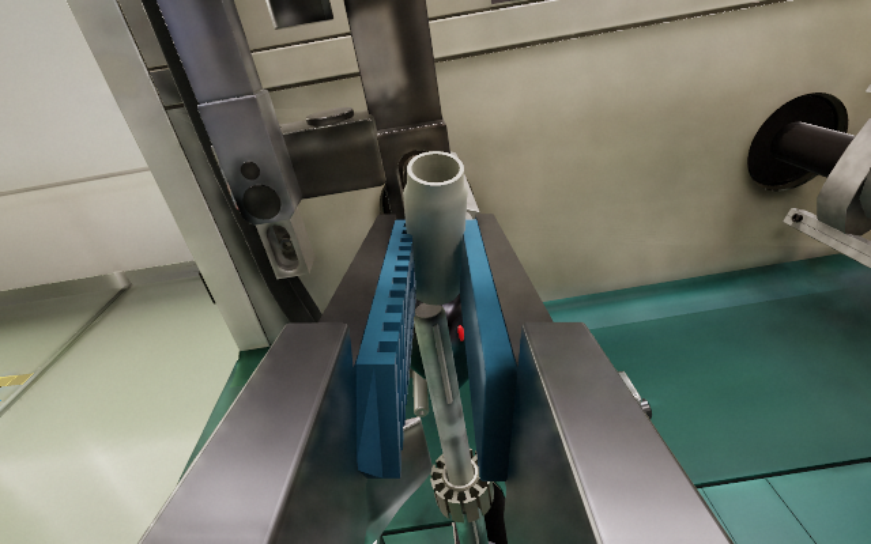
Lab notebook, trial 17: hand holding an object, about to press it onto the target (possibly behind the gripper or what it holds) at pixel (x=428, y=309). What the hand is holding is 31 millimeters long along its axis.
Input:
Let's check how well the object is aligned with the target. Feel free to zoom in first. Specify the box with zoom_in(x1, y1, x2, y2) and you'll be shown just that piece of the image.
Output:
zoom_in(270, 130, 520, 380)
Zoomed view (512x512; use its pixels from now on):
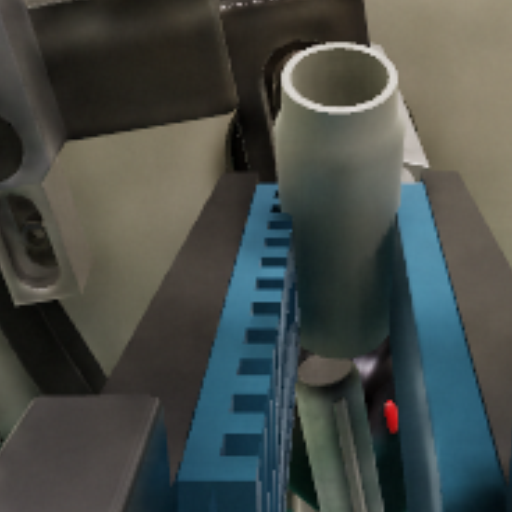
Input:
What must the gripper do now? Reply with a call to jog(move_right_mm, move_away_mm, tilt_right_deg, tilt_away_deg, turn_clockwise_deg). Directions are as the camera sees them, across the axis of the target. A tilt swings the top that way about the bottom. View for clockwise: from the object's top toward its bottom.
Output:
jog(-2.6, 0.0, -6, 20, 0)
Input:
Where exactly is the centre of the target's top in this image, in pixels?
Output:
[324, 368]
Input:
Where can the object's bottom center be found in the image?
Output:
[340, 320]
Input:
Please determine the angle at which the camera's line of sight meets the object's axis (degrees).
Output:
39 degrees
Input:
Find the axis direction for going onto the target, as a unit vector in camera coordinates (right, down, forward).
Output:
[0.15, 0.85, 0.50]
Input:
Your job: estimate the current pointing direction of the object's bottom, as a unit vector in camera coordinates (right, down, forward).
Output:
[0.00, 0.65, 0.76]
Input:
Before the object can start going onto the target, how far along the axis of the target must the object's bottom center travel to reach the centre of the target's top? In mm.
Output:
5.6 mm
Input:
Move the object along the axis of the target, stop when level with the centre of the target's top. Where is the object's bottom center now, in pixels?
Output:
[347, 363]
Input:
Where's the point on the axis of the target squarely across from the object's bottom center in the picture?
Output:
[315, 325]
